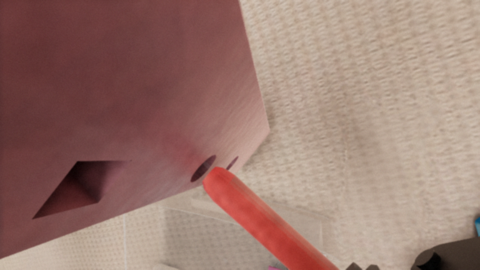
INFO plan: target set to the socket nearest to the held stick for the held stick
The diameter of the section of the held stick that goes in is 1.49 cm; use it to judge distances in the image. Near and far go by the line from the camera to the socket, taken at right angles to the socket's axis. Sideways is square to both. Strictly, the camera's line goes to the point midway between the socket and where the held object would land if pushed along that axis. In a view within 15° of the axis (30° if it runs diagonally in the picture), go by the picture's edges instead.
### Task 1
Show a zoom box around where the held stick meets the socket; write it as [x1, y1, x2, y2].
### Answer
[160, 100, 310, 250]
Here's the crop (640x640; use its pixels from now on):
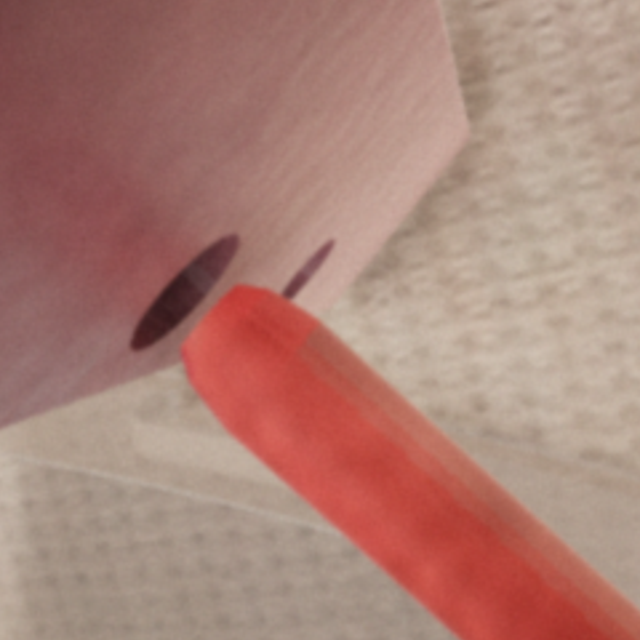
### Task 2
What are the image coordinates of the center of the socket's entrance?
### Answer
(187, 292)
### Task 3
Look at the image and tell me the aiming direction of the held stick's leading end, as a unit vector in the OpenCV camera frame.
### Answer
[-0.74, -0.66, 0.10]
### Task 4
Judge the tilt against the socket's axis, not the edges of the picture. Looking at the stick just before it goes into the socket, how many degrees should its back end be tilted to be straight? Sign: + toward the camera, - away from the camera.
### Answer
+7°
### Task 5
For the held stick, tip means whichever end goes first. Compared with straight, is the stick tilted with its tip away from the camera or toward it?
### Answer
It's tilted with its tip toward the camera.
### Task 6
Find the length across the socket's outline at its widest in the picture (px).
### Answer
157
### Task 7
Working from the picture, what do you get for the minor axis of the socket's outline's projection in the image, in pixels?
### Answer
36
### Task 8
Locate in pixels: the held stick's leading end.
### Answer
(209, 315)
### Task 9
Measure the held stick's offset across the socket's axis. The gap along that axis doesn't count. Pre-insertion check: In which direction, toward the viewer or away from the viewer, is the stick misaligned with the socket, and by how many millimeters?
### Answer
Away from the viewer, 4 mm
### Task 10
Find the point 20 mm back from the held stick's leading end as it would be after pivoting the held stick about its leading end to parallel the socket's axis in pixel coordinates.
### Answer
(352, 445)
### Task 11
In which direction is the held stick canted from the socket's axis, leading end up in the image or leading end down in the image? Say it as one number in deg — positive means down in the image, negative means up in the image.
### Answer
-1
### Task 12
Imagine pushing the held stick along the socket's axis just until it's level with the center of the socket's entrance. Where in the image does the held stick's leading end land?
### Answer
(191, 298)
